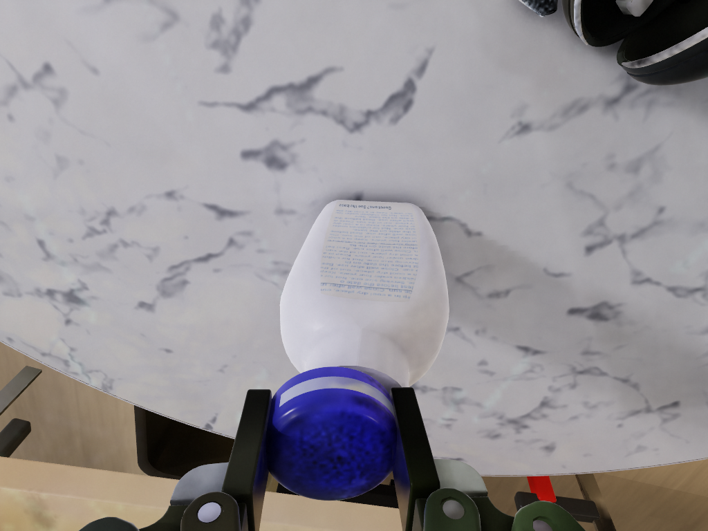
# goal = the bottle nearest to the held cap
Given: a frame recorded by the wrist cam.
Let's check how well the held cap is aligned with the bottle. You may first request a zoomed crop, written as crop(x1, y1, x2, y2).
crop(220, 261, 490, 531)
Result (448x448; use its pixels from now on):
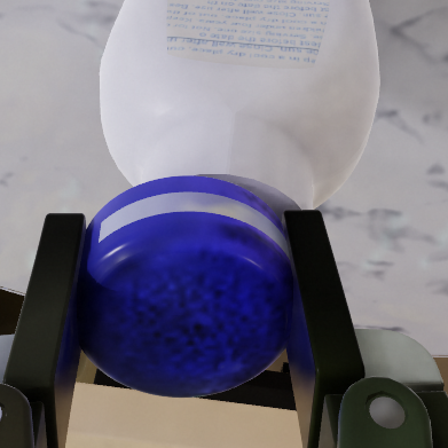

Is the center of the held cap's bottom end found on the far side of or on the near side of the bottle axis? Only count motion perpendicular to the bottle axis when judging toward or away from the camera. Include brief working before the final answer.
Leading end at (185,259), bottle at (221,244)
Gap along the axis ≈ 4.0 mm
Pushed straight on, it lands at (187,243)
Its miss has a component of 3.3 px to the far side
Scale that way ≈ 3.6 px/mm
Offset = 3.3 / 3.6 = 0.9 mm
Answer: far side

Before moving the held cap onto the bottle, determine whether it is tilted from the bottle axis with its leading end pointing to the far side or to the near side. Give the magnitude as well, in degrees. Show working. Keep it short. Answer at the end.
If it were straight, the held cap would be seen about 49° from end-on
It's seen about 43° from end-on
Its rear end leans 49 - 43 = 6° to the near side, so its leading end points to the far side
Answer: far side, 6°

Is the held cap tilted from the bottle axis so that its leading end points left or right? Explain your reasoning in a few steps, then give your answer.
Leading end at (185,259)
10 mm back along its center line: (185,299)
If it were straight, that would be at (178,303)
The difference has a component of 6.3 px right
At about 5.58 px/mm, that's 6.3 / 5.58 = 1.1 mm
Its rear end leans asin(1.1 / 10) = 6° that way, so its leading end points left
Answer: left

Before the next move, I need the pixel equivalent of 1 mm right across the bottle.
5.1

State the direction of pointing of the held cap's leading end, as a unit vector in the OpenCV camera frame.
[-0.05, -0.40, 0.91]

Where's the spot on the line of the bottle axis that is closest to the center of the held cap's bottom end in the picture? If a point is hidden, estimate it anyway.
(220,260)

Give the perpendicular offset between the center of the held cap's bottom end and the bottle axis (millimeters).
6.7 mm
